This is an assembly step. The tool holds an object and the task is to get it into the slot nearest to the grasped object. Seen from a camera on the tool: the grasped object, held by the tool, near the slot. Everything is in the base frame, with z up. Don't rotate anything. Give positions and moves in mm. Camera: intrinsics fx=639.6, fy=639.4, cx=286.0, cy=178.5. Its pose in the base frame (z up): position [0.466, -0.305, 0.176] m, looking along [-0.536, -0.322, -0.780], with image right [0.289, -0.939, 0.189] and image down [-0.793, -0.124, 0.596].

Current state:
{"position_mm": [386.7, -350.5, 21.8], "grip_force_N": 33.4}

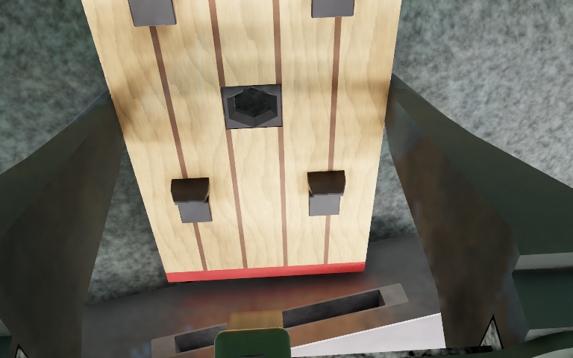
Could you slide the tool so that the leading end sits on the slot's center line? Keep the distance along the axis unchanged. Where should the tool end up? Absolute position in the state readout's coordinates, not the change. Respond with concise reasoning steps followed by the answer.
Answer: Now at [386.7, -350.5, 21.8]
Move by [0.4, -1.0, 19.9]
x: 386.7 + 0.4 = 387.1
y: -350.5 - 1.0 = -351.5
z: 21.8 + 19.9 = 41.7
Answer: [387.1, -351.5, 41.7]
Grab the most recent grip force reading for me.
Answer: 33.4 N
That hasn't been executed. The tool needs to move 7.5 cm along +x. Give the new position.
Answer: [461.7, -350.5, 21.8]
